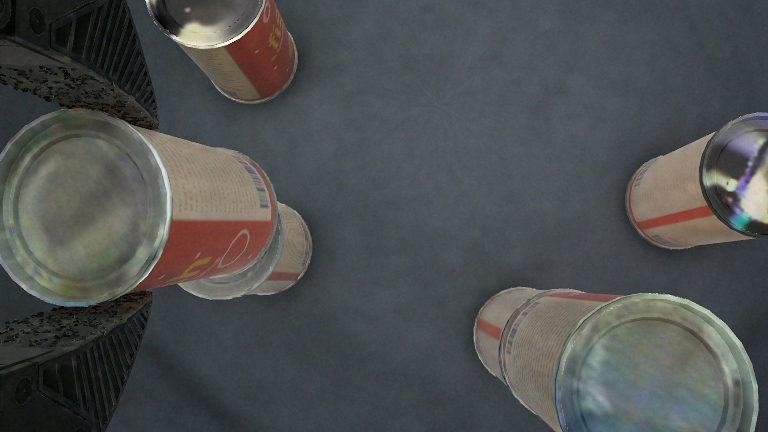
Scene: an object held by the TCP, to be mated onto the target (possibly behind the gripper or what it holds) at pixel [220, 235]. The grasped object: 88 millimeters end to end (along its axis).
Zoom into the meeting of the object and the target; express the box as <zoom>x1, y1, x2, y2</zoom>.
<zoom>60, 10, 430, 380</zoom>
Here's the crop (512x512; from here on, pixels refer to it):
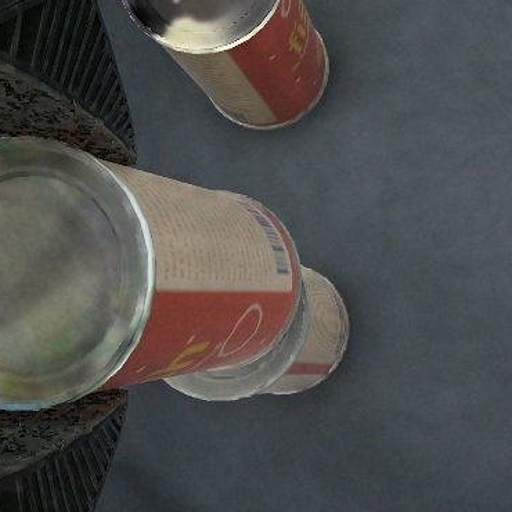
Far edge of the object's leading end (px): (136, 254)
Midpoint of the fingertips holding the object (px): (114, 276)
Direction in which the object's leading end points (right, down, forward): [0.15, 0.01, 0.99]
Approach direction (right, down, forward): [0.02, 0.10, 0.99]
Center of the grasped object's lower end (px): (216, 280)
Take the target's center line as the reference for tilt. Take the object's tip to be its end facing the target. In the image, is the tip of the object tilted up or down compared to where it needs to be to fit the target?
up
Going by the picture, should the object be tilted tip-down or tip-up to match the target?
tip-down
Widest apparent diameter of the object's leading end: 179 px
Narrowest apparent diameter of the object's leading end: 169 px
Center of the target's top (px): (221, 312)
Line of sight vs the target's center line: 16 degrees
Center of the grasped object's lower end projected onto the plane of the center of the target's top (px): (222, 282)
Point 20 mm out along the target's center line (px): (200, 307)
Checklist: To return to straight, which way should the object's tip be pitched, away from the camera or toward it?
The tip should be pitched 6° away from the camera.
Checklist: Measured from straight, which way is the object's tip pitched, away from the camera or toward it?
The tip is pitched 6° toward the camera.
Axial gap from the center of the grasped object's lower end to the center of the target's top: 6.6 mm
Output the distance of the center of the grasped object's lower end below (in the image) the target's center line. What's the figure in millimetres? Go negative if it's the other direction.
-8.3
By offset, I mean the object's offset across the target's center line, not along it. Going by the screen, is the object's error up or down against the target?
The error is up on the screen.
